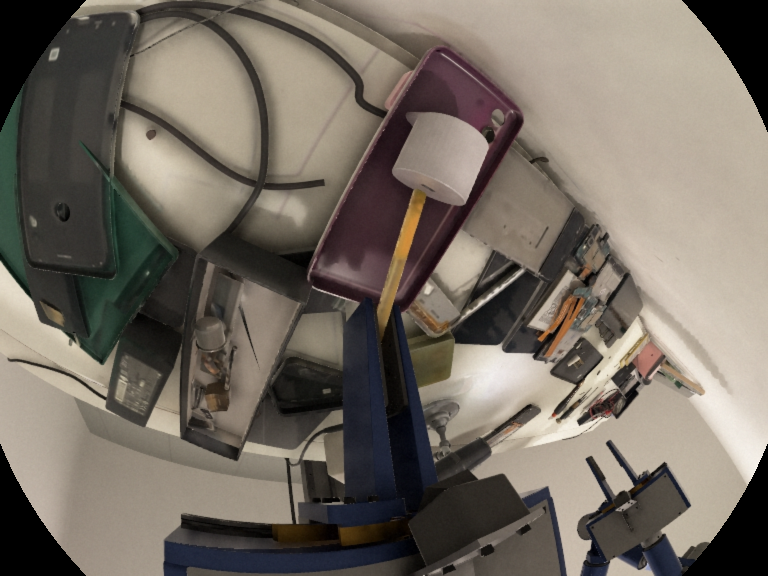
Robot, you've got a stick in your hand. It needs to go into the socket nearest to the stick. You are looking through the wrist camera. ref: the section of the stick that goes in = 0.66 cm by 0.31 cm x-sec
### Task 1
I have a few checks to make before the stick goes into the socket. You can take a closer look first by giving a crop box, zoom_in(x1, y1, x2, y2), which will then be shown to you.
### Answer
zoom_in(370, 140, 470, 240)
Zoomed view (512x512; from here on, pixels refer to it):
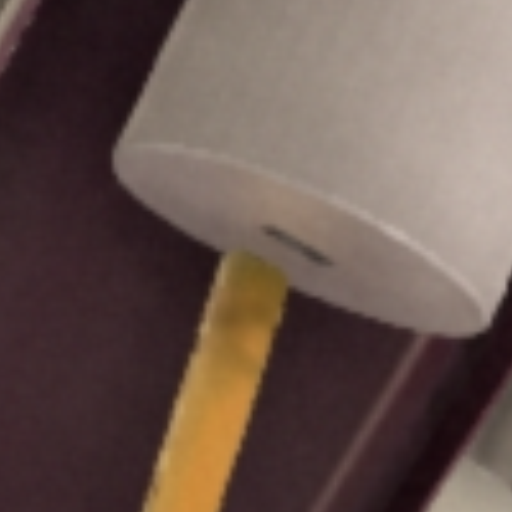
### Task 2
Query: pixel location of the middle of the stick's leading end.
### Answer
(258, 259)
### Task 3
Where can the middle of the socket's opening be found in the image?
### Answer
(298, 246)
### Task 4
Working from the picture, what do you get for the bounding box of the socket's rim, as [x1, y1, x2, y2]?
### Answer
[257, 227, 339, 265]
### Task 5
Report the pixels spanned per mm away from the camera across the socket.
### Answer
2.5
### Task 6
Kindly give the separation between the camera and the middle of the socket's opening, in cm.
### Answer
13.6 cm
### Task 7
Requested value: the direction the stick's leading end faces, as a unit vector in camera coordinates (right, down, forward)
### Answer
[0.30, -0.95, -0.03]
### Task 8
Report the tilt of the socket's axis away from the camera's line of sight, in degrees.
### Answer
77°
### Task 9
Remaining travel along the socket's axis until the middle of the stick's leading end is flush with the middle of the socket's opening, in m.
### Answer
0.002 m
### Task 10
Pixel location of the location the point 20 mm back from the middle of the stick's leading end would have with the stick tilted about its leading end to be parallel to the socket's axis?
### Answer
(173, 448)
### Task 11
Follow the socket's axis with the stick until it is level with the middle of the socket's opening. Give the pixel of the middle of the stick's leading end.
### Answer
(264, 245)
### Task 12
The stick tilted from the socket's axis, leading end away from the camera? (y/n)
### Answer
yes
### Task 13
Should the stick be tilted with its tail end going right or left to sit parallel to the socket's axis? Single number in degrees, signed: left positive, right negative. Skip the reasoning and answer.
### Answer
+7
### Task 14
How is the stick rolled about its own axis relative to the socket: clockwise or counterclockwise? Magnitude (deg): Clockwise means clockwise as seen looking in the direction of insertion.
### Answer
Hard to tell from this view: somewhere between 12° clockwise and 22° counterclockwise. A closer look or another angle would help.
